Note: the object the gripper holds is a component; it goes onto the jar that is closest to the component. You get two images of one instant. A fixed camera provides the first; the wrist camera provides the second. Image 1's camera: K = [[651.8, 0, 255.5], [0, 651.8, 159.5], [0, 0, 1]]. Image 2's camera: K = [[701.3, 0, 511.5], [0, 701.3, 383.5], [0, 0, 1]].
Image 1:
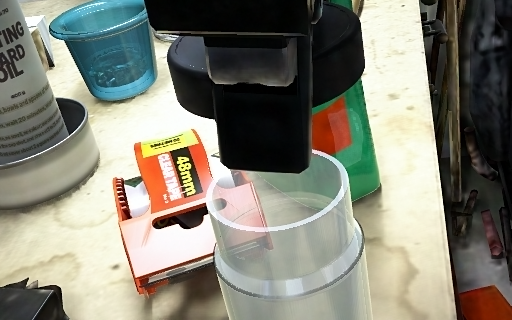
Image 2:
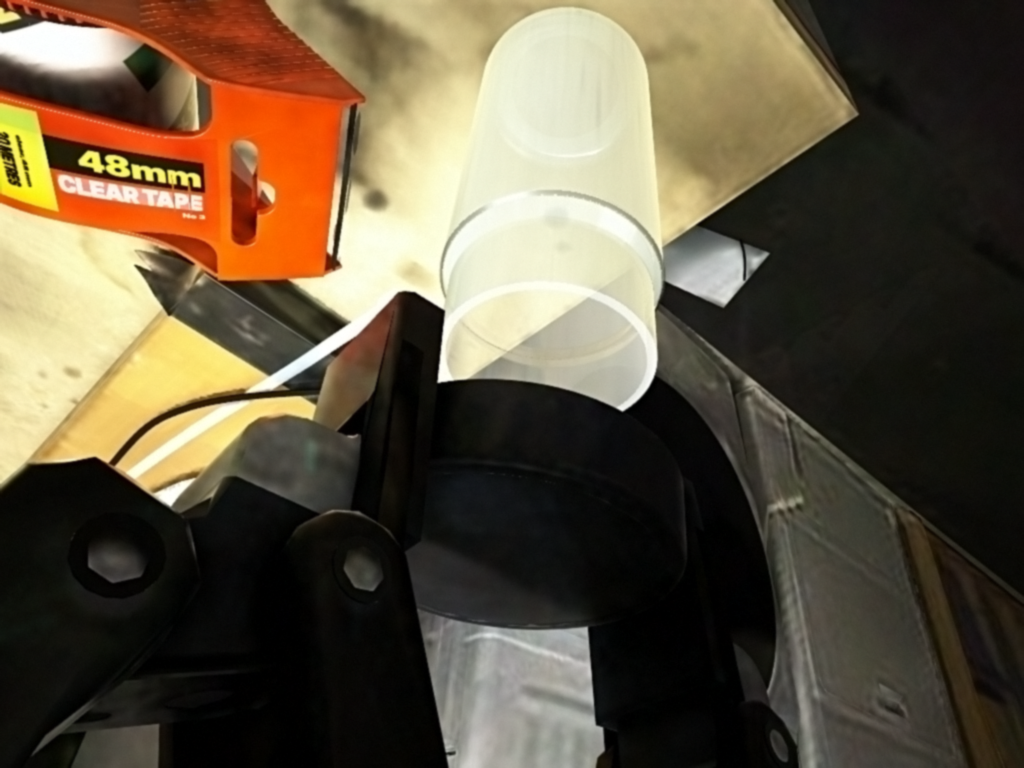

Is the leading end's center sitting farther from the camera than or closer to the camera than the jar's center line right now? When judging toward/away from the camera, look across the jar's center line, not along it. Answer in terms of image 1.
farther
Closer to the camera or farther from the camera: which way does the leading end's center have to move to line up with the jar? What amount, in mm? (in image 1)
closer, 6.5 mm
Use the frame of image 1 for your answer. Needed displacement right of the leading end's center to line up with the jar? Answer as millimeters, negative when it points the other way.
-3.7
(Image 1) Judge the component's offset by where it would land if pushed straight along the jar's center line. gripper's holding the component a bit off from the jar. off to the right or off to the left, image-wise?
to the right
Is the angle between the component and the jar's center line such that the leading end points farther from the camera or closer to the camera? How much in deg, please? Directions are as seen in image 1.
closer, 1.1°
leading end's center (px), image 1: (269, 75)
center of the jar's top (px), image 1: (276, 185)
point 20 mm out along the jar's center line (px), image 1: (264, 125)
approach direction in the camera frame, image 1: [0.17, 0.84, 0.52]
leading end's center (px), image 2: (509, 487)
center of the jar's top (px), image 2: (545, 363)
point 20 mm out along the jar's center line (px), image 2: (538, 453)
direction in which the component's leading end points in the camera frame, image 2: [0.10, -0.76, 0.64]
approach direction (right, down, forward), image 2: [0.08, -0.77, 0.64]
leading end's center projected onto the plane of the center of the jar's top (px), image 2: (524, 338)
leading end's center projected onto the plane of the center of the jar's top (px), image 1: (286, 171)
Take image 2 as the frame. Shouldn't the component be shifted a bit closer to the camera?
No
